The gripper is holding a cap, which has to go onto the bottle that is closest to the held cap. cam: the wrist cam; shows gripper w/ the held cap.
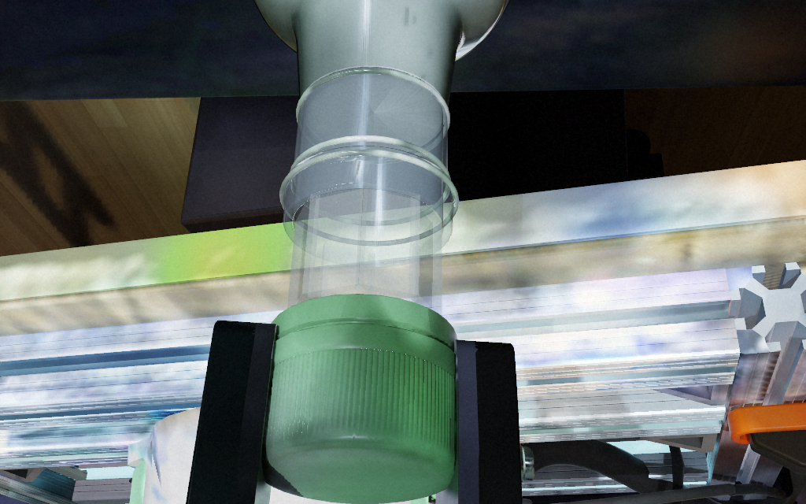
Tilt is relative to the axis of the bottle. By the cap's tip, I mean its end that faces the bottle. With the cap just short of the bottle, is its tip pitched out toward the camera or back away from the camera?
Back away from the camera
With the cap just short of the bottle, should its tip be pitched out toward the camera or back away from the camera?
Out toward the camera
